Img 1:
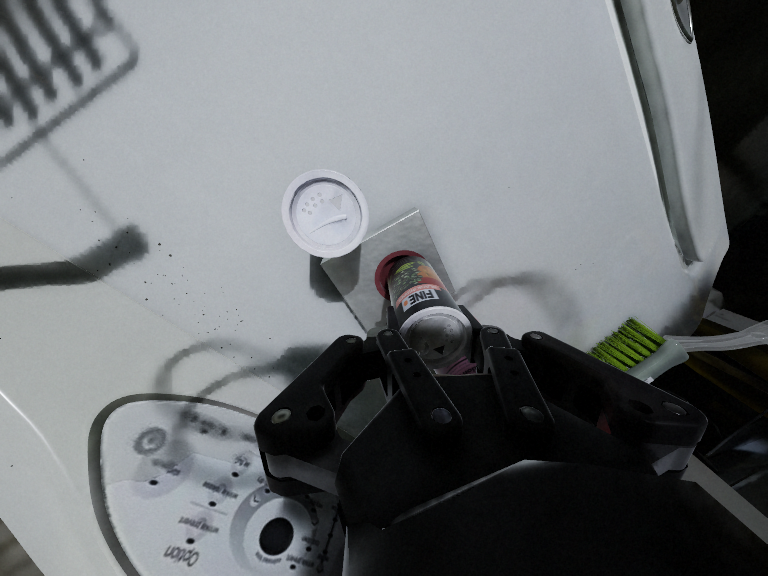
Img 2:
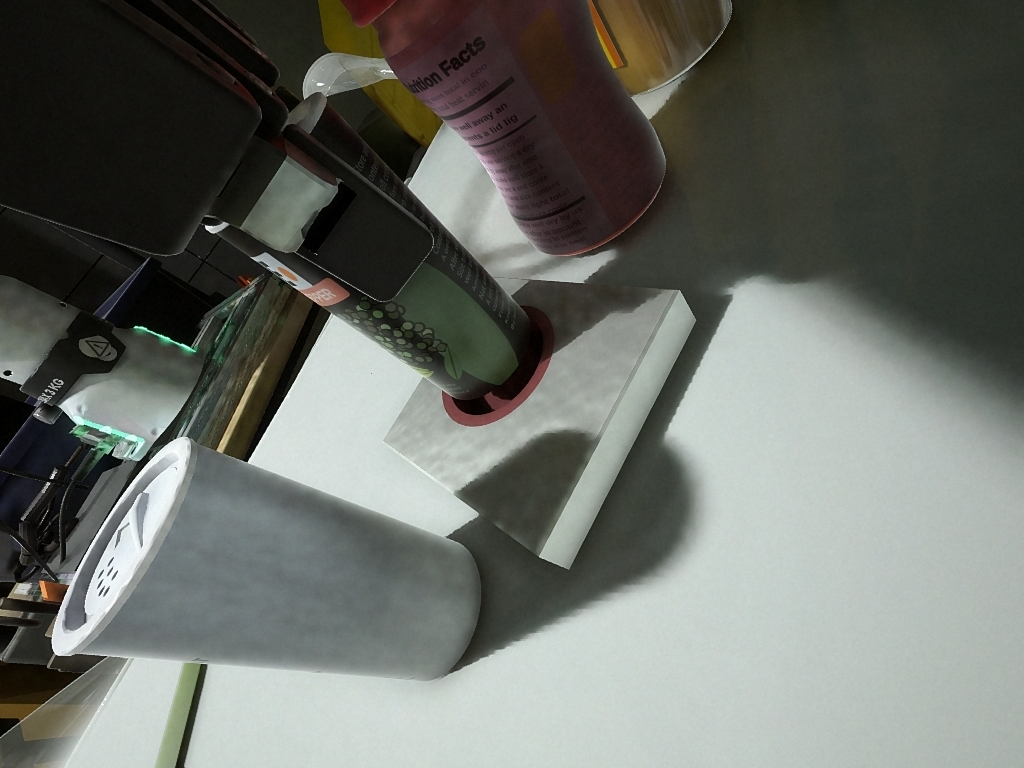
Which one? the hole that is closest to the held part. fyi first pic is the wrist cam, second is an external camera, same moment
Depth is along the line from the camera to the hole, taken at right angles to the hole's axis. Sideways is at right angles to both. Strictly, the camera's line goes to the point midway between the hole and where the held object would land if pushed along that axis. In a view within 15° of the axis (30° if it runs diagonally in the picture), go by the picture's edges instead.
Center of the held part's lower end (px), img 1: (410, 278)
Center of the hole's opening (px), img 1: (403, 277)
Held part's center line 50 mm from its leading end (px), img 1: (422, 307)
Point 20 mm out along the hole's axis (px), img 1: (406, 287)
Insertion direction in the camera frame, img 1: [-0.08, -0.42, 0.90]
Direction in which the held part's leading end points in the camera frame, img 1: [-0.06, -0.43, 0.90]
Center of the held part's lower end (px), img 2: (483, 350)
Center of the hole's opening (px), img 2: (494, 362)
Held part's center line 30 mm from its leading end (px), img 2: (427, 301)
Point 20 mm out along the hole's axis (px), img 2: (457, 332)
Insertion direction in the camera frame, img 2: [0.58, 0.48, 0.65]
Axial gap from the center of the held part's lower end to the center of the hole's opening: 2.6 mm
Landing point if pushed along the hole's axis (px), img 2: (488, 354)
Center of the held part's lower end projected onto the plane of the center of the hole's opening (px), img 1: (410, 277)
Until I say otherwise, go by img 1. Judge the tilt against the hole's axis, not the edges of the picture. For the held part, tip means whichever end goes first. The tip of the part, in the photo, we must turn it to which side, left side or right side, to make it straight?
left
